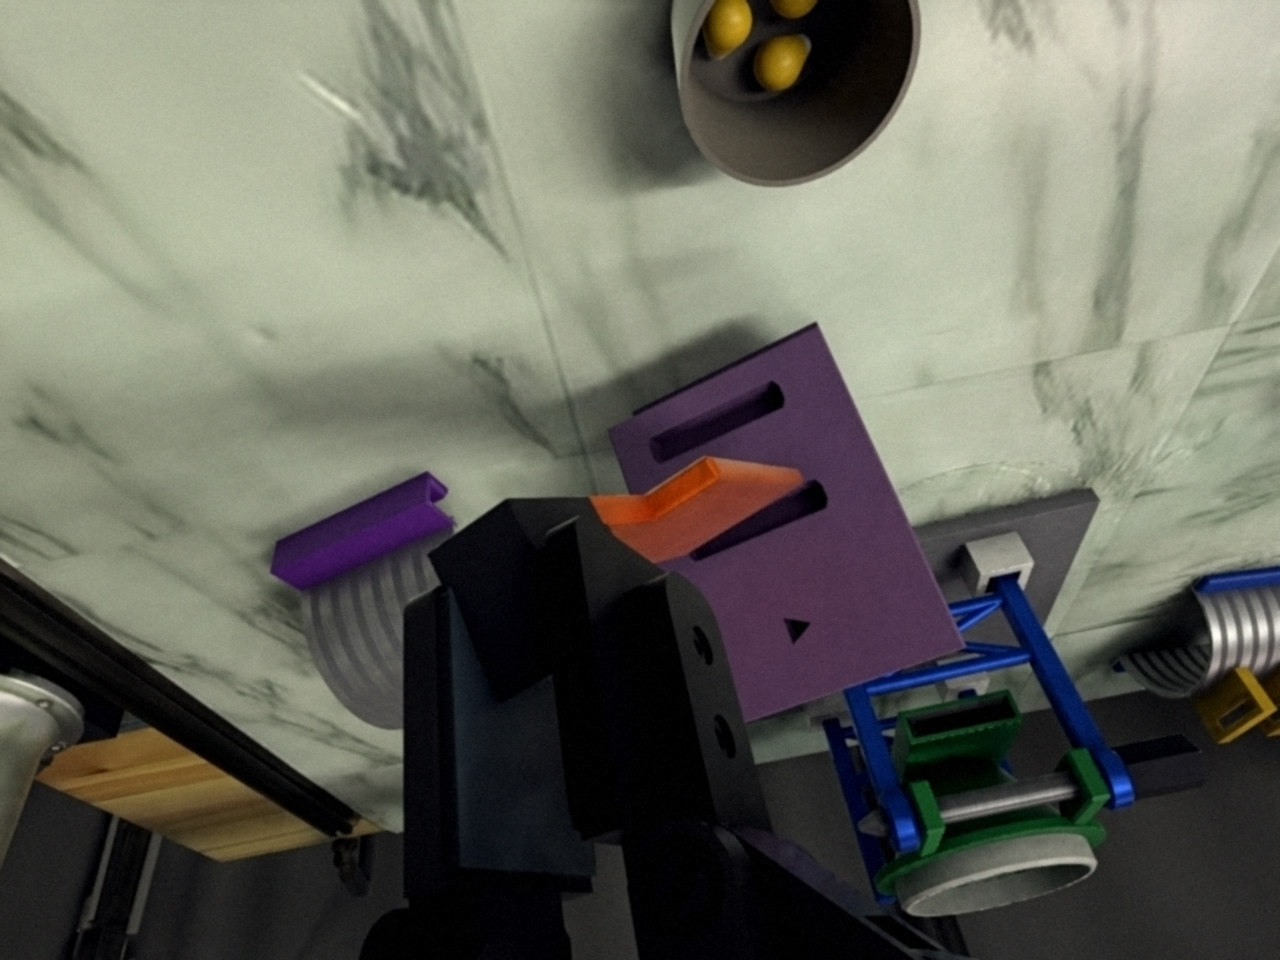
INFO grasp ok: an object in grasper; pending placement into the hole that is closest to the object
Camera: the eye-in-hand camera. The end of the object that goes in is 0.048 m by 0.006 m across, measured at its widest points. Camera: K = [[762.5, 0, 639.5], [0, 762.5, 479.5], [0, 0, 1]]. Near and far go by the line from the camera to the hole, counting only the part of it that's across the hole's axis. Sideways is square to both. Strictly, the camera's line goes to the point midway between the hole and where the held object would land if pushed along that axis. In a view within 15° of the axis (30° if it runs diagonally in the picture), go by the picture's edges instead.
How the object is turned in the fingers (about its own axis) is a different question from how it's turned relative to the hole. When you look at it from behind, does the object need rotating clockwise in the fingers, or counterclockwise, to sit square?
clockwise
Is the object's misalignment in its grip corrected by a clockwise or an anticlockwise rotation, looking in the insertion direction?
Clockwise
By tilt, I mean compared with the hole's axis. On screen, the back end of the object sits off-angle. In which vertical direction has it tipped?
Down
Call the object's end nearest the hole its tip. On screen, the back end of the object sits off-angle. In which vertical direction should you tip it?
Up
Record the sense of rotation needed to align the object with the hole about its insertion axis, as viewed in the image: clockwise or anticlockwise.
clockwise
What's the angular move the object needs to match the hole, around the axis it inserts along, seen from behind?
7.7 degrees clockwise
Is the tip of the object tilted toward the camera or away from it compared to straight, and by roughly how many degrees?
Away from the camera, 5.2°
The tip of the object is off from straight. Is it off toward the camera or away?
away
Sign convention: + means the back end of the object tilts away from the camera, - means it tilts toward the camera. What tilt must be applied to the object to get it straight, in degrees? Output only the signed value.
+5.2
